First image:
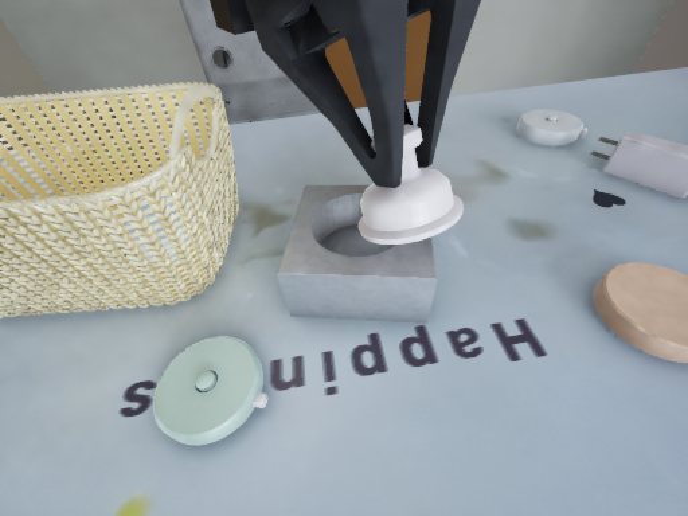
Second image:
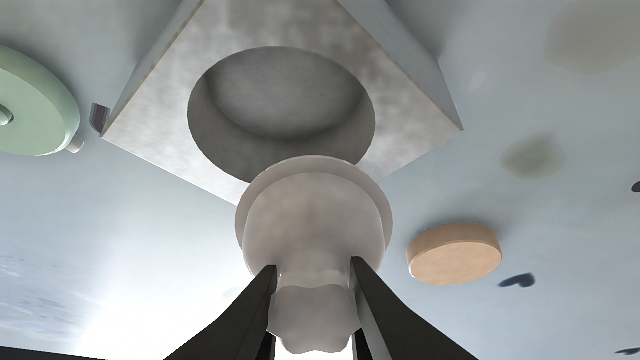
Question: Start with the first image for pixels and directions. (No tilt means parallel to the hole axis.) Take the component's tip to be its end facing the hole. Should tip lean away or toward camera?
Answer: away
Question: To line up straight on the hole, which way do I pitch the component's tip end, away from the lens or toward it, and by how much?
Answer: Away from the lens, 15°
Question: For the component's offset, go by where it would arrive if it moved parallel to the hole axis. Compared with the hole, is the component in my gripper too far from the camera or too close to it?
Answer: It's too close to the camera.
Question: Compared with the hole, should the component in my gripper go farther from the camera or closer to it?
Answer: It should go farther from the camera.
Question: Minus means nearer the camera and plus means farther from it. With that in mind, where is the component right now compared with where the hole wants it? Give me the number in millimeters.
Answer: -14.3 mm
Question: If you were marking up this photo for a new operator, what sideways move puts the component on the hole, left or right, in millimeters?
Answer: Left, 27.5 mm
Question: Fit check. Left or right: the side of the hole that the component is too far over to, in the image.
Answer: Right
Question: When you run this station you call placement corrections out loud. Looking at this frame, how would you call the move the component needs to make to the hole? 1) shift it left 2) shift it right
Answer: 1
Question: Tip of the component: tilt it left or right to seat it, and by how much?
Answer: Left by 15°
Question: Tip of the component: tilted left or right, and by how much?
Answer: Right by 15°
